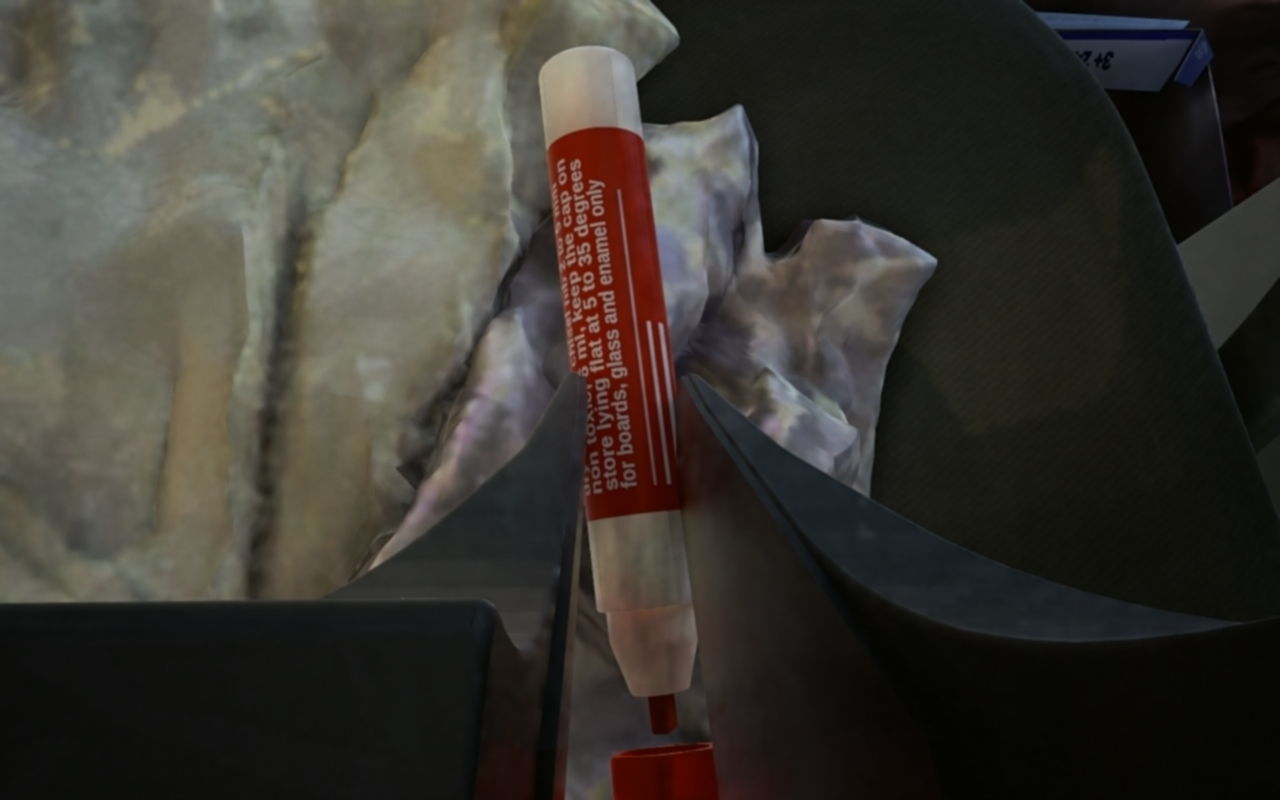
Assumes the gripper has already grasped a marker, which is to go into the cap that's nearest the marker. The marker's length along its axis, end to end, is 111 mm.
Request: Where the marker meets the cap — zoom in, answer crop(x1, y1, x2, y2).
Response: crop(500, 450, 850, 800)
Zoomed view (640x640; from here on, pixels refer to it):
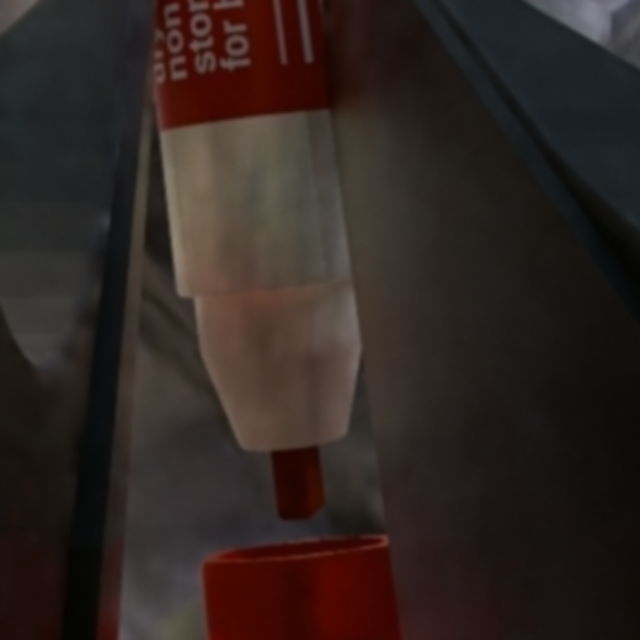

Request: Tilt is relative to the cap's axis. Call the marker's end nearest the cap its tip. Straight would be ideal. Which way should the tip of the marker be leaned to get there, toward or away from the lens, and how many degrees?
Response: Toward the lens, 7°

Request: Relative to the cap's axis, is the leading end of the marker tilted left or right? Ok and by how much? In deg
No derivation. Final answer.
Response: 1° right

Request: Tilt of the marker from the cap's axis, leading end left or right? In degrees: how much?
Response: 1° right

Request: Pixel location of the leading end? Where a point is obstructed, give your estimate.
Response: (302, 514)

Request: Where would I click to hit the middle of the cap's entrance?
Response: (301, 549)

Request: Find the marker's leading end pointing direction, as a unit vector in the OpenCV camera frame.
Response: [0.12, 0.98, -0.17]

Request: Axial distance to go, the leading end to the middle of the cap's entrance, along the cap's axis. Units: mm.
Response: 2.8 mm

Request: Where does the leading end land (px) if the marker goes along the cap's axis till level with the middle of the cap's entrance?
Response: (306, 550)

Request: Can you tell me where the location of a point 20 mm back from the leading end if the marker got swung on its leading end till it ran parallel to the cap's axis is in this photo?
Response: (278, 272)
